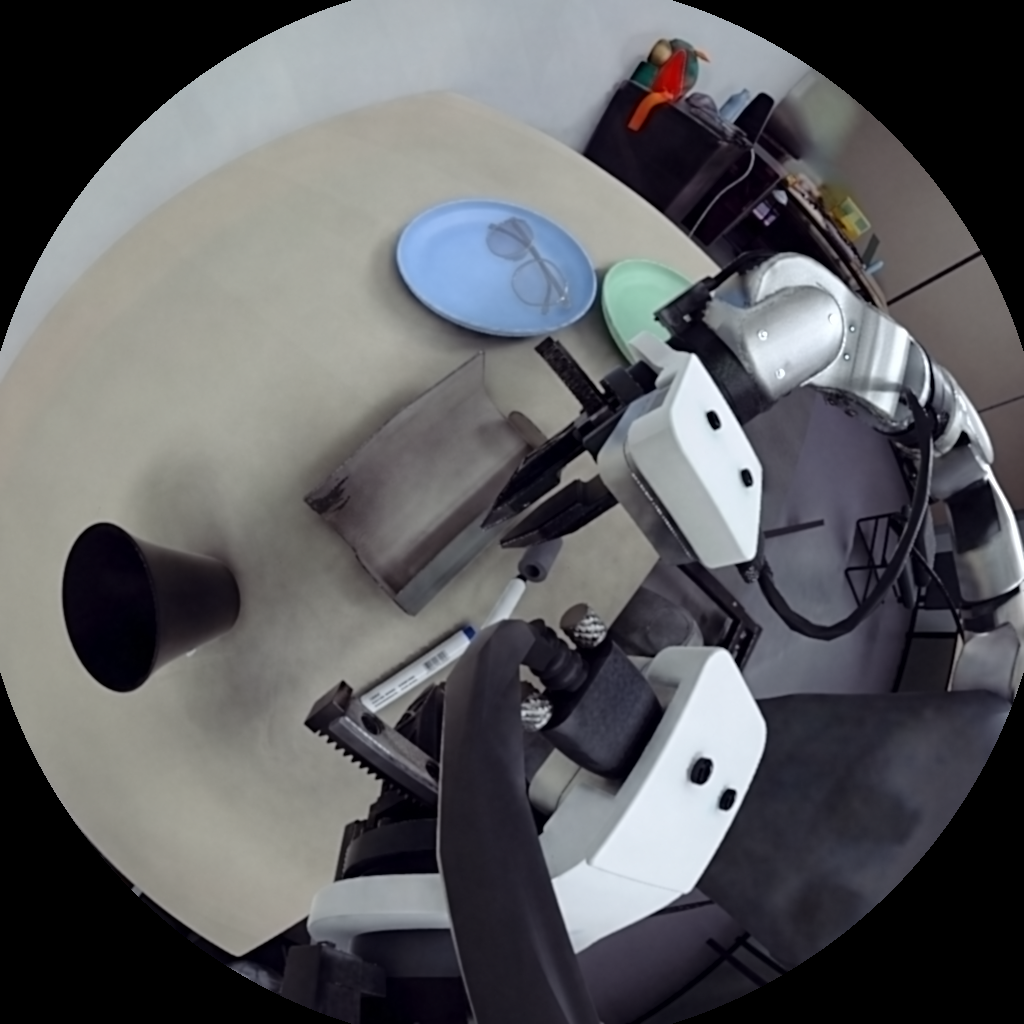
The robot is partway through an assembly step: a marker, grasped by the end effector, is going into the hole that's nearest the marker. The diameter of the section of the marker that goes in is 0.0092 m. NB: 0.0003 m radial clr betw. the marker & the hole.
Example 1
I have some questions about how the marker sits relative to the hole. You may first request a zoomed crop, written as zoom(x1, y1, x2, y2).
zoom(470, 530, 570, 630)
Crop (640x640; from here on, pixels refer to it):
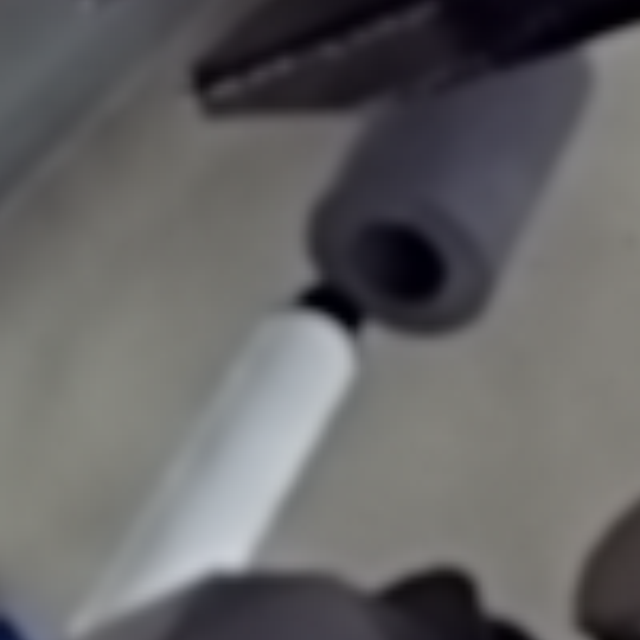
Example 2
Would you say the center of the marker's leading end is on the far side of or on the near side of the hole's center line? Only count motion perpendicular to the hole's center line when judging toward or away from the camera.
Far side
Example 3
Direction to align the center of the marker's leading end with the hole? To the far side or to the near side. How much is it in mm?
3.9 mm to the near side
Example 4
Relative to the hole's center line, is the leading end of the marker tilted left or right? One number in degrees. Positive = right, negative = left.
0
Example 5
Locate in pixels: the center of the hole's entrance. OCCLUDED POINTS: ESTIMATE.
(397,262)
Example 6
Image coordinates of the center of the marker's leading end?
(330,310)
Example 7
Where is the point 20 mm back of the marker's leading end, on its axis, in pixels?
(243,456)
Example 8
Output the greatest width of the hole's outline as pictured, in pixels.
105
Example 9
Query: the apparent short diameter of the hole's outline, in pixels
72
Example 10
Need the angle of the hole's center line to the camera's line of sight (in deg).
47
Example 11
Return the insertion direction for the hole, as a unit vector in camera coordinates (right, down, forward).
[0.40, -0.52, 0.76]
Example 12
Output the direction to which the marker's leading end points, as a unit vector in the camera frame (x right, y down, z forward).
[0.40, -0.52, 0.76]
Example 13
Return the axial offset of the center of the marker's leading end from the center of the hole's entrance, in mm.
5.9
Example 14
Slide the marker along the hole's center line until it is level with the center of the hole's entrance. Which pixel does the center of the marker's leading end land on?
(353,270)
